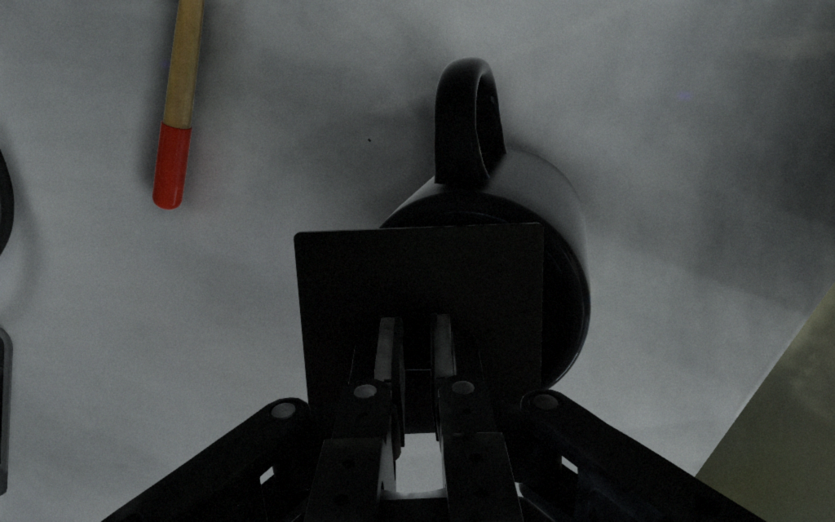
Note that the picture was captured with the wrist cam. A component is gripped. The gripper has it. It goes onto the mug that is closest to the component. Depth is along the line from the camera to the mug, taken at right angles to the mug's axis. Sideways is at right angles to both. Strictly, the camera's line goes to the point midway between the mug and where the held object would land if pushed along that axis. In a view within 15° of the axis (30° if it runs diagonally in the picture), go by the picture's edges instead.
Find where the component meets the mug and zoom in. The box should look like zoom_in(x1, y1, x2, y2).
zoom_in(230, 72, 680, 522)
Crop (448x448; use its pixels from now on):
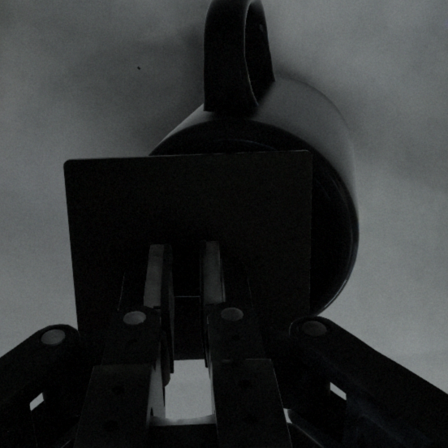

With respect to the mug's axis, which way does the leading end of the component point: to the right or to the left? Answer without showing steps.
left

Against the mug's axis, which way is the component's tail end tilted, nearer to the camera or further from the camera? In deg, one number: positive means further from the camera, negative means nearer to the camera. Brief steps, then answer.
Leading end at [191, 268]
10 mm back along its center line: [192, 281]
If it were straight, that would be at [183, 283]
The difference has a component of 5.3 px nearer to the camera
At about 2.71 px/mm, that's 5.3 / 2.71 = 2.0 mm
Its tail end leans asin(2.0 / 10) = 12° that way, so its leading end points further from the camera
Answer: -12

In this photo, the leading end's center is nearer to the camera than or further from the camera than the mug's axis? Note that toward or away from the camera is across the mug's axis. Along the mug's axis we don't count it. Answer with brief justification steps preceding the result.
Leading end at [191, 268], mug at [234, 237]
Gap along the axis ≈ 16.1 mm
Pushed straight on, it lands at [202, 248]
Its miss has a component of 23.3 px further from the camera
Scale that way ≈ 2.52 px/mm
Offset = 23.3 / 2.52 = 9.2 mm
Answer: further

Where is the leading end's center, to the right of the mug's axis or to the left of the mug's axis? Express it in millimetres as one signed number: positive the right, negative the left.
-8.6

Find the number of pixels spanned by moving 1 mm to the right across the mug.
2.9

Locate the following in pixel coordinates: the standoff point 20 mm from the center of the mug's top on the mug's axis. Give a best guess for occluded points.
[223, 263]
